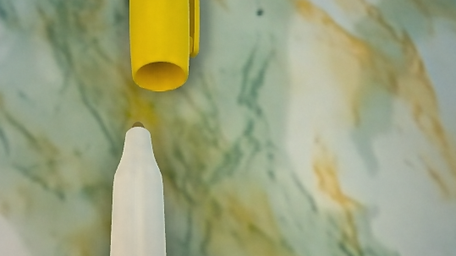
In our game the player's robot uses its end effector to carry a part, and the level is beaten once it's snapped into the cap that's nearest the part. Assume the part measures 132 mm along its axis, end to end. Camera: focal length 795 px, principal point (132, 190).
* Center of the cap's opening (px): (160, 76)
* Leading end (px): (138, 122)
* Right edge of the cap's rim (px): (185, 76)
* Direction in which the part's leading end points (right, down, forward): [0.00, -0.83, 0.55]
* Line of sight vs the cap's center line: 55°
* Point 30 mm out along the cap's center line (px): (162, 221)
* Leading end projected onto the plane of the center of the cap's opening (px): (137, 55)
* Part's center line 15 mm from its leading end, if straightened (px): (138, 200)
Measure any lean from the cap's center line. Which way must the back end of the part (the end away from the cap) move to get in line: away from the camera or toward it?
Away from the camera
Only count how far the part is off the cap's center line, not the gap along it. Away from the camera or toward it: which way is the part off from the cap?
toward
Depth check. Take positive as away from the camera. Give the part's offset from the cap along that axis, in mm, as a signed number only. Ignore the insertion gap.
-7
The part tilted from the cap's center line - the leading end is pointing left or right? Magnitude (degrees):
0°
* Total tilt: 7°
